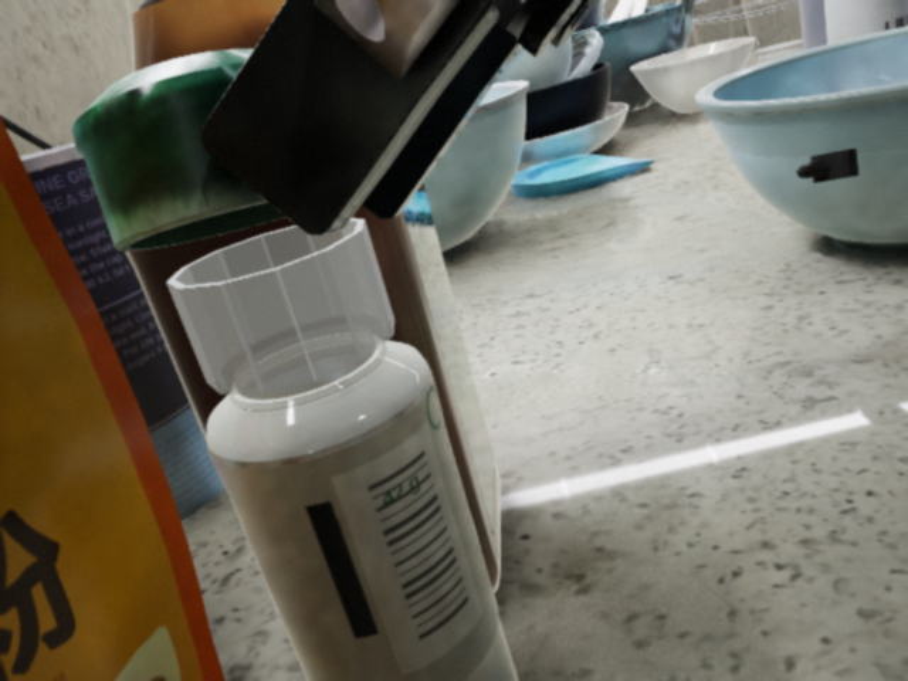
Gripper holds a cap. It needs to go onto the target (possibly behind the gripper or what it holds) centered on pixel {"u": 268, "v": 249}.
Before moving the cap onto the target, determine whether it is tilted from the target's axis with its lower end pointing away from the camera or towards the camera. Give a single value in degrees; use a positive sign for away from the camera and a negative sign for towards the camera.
-12.7
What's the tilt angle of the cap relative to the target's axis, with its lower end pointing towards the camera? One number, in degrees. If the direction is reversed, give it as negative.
12.7
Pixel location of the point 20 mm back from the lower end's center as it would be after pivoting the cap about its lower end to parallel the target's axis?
[196, 97]
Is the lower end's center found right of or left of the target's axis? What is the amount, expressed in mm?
Left, 2.6 mm
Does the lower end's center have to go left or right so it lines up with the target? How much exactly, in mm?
Right, 2.6 mm
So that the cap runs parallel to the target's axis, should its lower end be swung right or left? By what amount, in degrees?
Right, 1.9°
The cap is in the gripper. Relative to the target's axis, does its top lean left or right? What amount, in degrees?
Right, 1.9°
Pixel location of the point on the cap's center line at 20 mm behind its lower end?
[202, 99]
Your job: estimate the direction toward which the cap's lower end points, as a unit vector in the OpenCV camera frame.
[0.27, 0.95, 0.13]
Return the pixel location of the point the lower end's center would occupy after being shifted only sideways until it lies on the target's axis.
[257, 217]
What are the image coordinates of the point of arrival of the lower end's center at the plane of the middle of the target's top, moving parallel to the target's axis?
[253, 254]
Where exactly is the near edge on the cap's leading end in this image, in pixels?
[237, 210]
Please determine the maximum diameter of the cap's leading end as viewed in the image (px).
249 px
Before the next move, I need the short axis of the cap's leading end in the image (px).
21 px
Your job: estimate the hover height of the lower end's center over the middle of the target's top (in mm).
5.6 mm
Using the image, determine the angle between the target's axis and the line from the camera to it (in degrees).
79.6°
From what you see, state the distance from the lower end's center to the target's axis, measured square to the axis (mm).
2.7 mm
